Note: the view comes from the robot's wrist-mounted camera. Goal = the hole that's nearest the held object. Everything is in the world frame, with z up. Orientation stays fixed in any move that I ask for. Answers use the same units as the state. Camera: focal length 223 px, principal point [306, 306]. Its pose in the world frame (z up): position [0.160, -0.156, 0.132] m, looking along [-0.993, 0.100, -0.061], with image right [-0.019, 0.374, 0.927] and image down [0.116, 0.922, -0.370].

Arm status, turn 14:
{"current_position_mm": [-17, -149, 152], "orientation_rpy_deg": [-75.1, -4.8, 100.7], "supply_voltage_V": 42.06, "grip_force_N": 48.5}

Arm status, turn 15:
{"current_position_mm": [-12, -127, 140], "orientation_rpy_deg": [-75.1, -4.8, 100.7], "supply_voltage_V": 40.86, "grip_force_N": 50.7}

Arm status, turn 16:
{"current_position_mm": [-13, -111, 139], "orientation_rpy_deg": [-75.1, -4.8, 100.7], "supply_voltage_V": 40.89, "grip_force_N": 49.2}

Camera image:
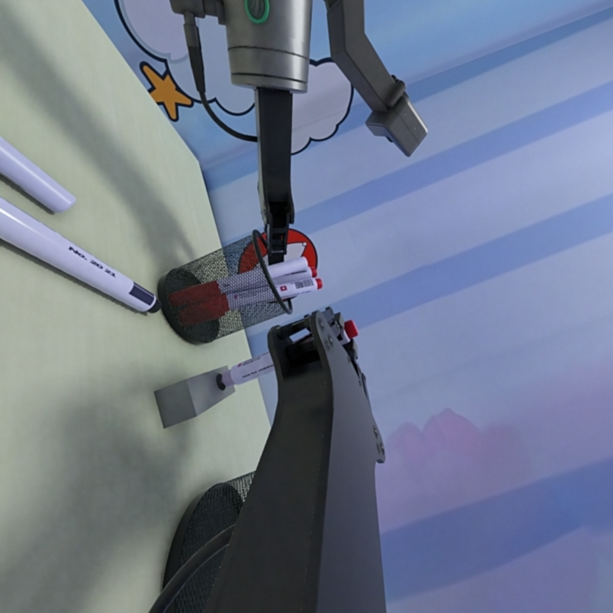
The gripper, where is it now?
[-13, -111, 139]

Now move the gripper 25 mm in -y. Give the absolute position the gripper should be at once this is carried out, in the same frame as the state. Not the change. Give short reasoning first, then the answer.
Now at [-13, -111, 139]
Move by [0, -25, 0]
x: -13 + 0 = -13
y: -111 - 25 = -136
z: 139 + 0 = 139
Answer: [-13, -136, 139]
